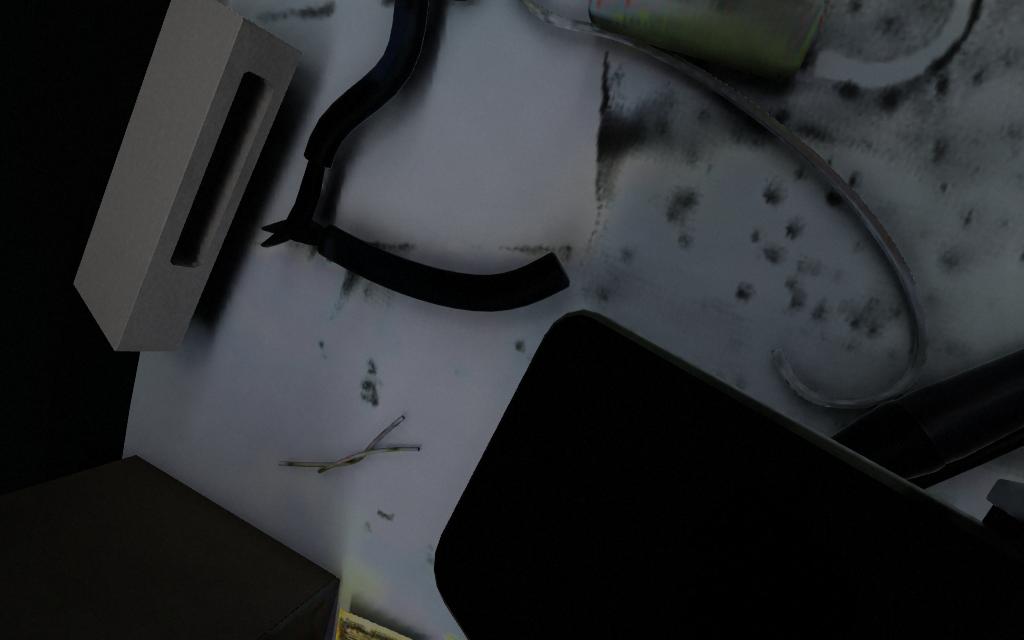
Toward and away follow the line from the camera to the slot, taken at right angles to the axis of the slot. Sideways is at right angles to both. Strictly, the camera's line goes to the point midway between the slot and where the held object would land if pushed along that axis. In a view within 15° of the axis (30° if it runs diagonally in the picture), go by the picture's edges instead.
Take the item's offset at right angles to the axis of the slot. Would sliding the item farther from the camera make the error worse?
Yes
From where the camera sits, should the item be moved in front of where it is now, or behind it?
in front
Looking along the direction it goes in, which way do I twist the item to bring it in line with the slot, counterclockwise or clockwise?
Twist it 3° counterclockwise.
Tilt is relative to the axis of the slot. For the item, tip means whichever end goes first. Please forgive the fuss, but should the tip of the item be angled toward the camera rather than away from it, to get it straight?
Yes
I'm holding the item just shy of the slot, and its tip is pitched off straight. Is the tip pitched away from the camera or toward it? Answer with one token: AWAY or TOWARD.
AWAY
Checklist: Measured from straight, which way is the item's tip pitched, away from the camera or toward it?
The tip is pitched 17° away from the camera.
